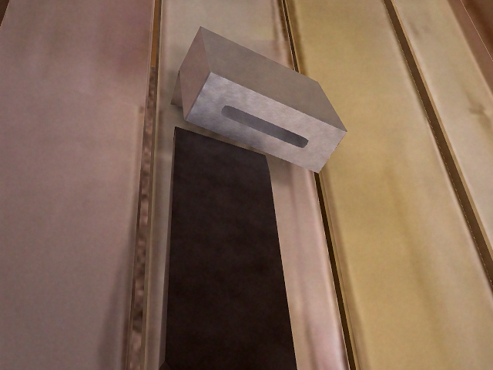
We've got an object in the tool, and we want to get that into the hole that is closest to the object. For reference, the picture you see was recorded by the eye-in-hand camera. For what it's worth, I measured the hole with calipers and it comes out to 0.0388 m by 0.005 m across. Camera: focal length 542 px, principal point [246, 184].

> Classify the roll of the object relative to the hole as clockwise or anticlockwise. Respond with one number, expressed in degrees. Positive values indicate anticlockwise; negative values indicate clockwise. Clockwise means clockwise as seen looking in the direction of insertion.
6.0
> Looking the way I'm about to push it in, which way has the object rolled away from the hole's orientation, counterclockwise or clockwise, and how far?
Counterclockwise, 6.0°.
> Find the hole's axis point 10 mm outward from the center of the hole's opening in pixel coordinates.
[270, 140]
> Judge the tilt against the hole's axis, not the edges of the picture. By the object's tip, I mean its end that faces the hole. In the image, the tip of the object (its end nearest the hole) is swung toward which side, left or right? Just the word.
right
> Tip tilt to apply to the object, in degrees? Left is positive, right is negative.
+4.7°
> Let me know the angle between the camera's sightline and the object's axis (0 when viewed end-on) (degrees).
31.5
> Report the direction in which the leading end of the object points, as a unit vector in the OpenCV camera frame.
[-0.06, -0.59, 0.81]
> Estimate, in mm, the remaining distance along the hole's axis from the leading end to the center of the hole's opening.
1.6 mm
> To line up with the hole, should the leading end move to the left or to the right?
Right
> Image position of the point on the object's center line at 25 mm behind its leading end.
[222, 178]
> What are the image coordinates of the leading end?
[221, 141]
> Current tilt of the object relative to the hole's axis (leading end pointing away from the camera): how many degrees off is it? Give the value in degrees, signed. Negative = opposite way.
-0.1
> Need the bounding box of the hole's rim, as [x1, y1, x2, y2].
[219, 103, 310, 149]
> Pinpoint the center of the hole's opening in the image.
[265, 127]
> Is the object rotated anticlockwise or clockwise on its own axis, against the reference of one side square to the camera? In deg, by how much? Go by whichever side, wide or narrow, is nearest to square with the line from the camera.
22.9 degrees clockwise
